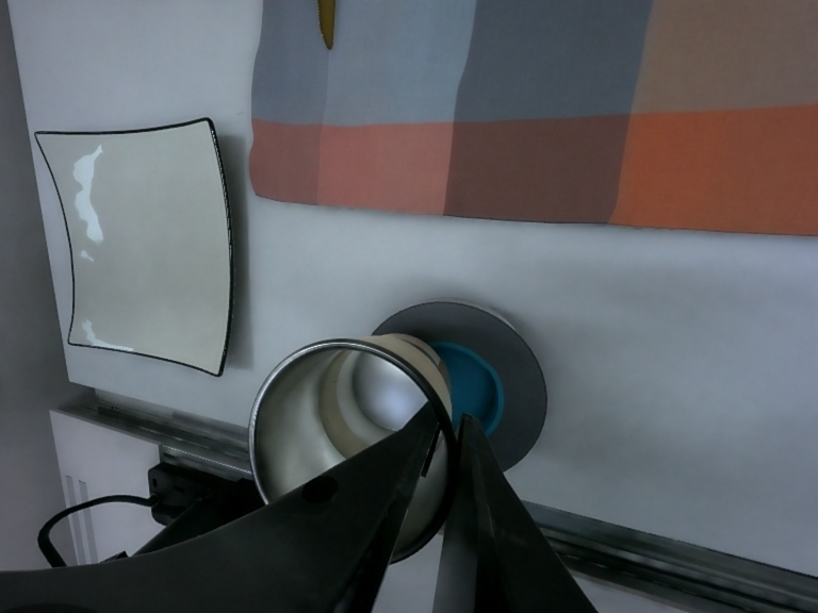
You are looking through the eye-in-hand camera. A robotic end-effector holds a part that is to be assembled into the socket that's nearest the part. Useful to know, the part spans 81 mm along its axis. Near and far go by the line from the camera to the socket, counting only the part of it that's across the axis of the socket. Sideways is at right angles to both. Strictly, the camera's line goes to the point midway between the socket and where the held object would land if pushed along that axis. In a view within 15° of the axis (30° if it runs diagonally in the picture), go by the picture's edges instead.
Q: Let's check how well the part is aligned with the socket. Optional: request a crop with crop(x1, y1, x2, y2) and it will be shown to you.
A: crop(300, 260, 580, 540)
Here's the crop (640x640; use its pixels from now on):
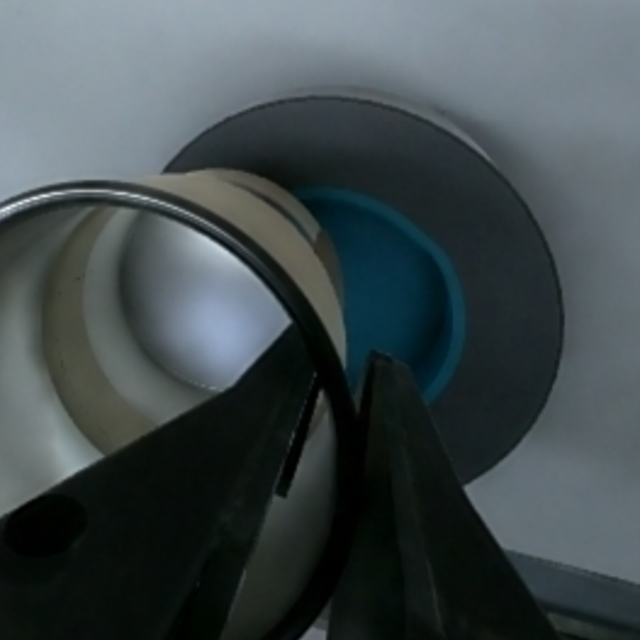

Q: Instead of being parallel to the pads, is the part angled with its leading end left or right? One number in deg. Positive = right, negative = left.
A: -3

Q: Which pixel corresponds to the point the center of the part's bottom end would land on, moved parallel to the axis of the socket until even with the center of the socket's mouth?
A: (229, 274)

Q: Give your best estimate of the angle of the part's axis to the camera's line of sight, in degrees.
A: 22

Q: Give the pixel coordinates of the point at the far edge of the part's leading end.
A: (184, 379)

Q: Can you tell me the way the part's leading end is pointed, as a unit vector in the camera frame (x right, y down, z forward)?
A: [0.20, 0.01, 0.98]

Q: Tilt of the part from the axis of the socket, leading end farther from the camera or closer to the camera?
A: Farther

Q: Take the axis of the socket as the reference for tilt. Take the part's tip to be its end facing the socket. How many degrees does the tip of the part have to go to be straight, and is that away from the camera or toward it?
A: 8°, toward the camera

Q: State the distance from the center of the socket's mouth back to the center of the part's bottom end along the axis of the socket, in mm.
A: 5.3

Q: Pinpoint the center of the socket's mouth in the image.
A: (324, 311)

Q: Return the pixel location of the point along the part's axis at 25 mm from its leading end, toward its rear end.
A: (200, 311)

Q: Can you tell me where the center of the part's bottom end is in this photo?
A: (224, 281)
